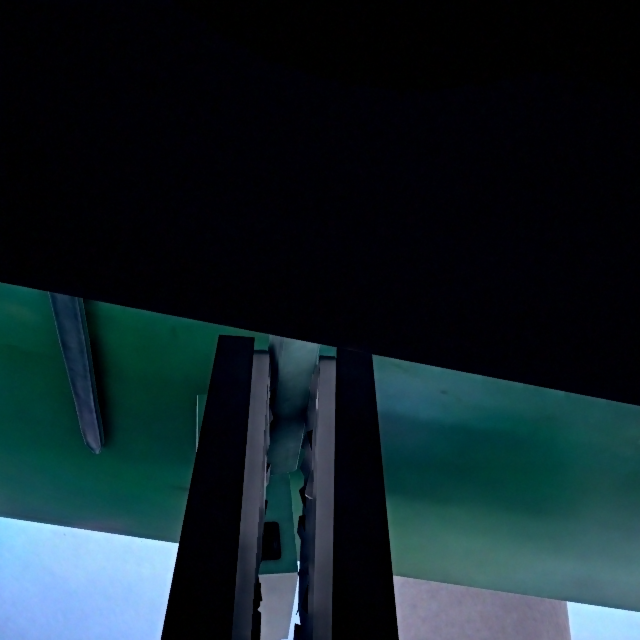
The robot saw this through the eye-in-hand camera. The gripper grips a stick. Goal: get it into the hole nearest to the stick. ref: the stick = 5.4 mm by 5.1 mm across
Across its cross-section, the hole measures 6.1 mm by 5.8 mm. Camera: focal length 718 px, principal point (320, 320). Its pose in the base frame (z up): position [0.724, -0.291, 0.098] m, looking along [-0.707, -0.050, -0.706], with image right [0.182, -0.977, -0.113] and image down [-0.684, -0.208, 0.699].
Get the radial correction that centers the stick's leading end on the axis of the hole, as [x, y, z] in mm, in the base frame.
[-0.1, 1.6, -0.5]
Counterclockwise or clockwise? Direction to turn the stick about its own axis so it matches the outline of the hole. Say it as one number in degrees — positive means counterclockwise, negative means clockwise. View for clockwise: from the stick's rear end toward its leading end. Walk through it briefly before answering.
Across its leading end, its midline runs from (260, 462) to (293, 456)
Matched to the hole, that would run from (260, 459) to (293, 458)
So it's rolled about 9° counterclockwise
Answer: -9
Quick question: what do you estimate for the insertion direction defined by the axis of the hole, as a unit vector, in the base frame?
[-1.00, -0.09, 0.00]
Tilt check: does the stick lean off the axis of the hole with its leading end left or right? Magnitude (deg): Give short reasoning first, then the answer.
Leading end at (277, 459)
20 mm back along its center line: (287, 384)
If it were straight, that would be at (285, 375)
The difference has a component of 3.4 px right
At about 7.46 px/mm, that's 3.4 / 7.46 = 0.5 mm
Its rear end leans asin(0.5 / 20) = 1° that way, so its leading end points left
Answer: left, 1 degree
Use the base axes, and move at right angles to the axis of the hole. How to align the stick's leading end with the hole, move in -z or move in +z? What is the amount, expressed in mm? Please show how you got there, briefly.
Move right ≈ -1.6 mm, along [0.09, -0.99, -0.09]
Move away from the camera ≈ 0.6 mm, along [-0.01, 0.09, -1.00]
z: -1.6 × -0.09 + 0.6 × -1.0 = -0.5 mm
Answer: -z, 0.5 mm
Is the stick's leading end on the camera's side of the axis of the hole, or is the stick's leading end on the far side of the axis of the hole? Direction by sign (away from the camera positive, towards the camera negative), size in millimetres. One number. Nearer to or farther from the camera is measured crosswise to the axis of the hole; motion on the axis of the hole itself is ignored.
-0.6
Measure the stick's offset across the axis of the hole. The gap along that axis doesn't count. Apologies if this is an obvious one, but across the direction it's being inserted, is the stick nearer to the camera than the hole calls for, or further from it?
nearer
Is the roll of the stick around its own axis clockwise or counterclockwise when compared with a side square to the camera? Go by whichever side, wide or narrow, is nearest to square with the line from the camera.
counterclockwise
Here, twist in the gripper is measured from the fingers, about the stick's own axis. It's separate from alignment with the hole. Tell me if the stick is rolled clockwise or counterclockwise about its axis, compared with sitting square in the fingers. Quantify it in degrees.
counterclockwise, 15 degrees
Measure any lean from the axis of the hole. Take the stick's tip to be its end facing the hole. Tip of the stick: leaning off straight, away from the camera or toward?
Away
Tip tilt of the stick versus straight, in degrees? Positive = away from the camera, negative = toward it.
+4°
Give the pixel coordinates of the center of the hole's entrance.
(260, 541)
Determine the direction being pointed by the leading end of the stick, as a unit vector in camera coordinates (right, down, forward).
[-0.12, 0.64, 0.76]
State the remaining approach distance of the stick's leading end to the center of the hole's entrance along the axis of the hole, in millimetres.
27.7 mm
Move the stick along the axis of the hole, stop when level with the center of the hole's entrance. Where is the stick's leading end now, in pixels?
(268, 544)
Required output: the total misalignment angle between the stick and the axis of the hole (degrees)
4 degrees
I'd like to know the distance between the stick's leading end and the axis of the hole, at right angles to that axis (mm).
1.7 mm
